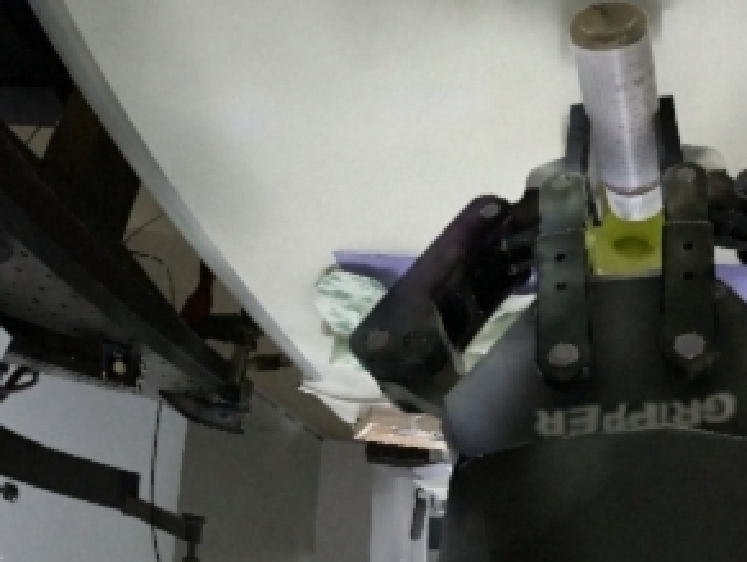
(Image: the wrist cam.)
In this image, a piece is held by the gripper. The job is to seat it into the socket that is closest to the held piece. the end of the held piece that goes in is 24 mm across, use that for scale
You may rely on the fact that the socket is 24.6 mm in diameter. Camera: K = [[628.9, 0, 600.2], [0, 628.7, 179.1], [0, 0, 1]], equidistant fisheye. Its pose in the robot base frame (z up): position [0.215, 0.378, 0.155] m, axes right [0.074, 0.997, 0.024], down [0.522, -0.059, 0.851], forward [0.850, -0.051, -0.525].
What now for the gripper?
Tilt the piece's rear end 9.5 degrees right and 13.4 degrees towards the camera, pivoting on its leading end. Then slide it straight in.
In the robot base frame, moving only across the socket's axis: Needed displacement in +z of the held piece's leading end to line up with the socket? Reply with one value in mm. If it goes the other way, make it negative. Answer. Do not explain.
0.2
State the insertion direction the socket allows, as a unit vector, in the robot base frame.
[1.00, -0.07, 0.00]
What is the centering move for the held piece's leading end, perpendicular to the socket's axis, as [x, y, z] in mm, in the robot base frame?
[0.0, -0.3, 0.2]
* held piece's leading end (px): (637, 200)
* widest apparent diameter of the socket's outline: 61 px
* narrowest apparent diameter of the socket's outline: 55 px
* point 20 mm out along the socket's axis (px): (636, 204)
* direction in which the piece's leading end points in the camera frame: [0.15, 0.71, 0.69]
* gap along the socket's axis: 22.6 mm
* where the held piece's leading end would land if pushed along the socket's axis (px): (634, 228)
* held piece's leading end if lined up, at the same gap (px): (636, 200)
